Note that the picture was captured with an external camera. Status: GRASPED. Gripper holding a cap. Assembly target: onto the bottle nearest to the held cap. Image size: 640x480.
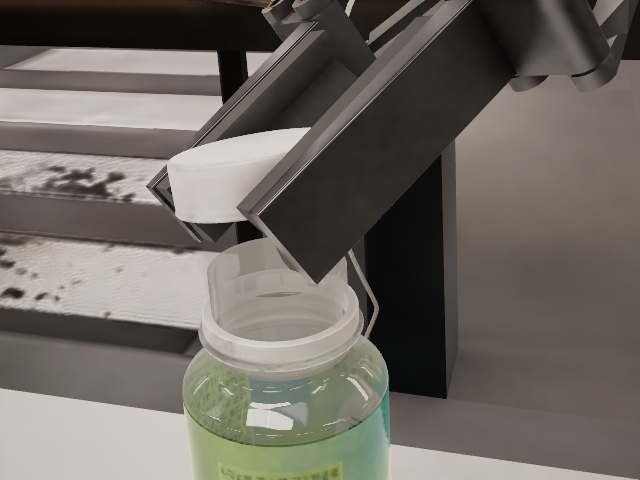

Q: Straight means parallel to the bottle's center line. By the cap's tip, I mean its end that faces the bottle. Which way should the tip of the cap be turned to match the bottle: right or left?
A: Left
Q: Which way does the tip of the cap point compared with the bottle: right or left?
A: Right
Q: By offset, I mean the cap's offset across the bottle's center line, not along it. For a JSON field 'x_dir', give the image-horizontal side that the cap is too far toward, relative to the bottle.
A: left
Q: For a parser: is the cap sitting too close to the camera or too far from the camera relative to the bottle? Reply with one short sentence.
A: It is too close to the camera.
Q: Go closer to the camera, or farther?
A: Farther.
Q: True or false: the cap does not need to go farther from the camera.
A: False
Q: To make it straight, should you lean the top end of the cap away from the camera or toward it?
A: toward
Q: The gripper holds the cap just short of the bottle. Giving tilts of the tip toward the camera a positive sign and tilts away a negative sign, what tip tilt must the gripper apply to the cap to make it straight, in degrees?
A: -10°
